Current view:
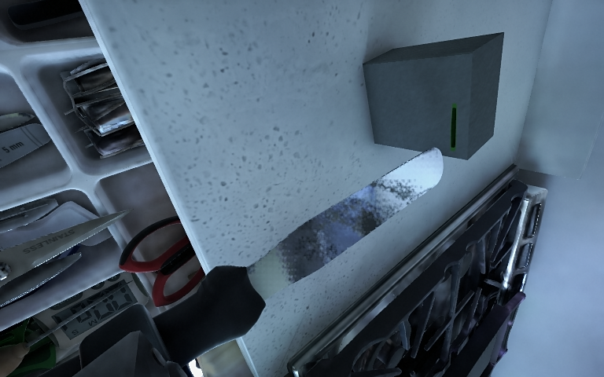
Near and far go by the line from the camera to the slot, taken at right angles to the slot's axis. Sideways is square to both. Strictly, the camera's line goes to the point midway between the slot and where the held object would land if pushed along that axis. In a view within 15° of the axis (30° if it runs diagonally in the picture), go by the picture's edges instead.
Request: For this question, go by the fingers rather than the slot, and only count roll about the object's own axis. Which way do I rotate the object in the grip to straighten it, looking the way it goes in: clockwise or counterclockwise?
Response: clockwise
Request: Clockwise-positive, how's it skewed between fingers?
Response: -8°
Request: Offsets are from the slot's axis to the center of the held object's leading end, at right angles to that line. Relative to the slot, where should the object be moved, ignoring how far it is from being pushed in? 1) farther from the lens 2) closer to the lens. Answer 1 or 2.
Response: 2
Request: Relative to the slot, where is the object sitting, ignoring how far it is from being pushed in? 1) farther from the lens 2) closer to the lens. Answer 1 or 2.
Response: 1
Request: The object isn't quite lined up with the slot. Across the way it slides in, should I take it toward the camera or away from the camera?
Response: toward
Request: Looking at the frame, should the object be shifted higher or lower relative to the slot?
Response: Higher
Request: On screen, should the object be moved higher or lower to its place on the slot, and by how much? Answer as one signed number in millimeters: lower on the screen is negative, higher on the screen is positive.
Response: +12.1 mm
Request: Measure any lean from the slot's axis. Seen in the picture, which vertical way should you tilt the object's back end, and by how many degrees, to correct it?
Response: Down, 6°
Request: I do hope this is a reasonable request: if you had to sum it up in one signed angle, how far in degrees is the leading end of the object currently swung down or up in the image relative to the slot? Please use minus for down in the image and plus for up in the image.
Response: -6°
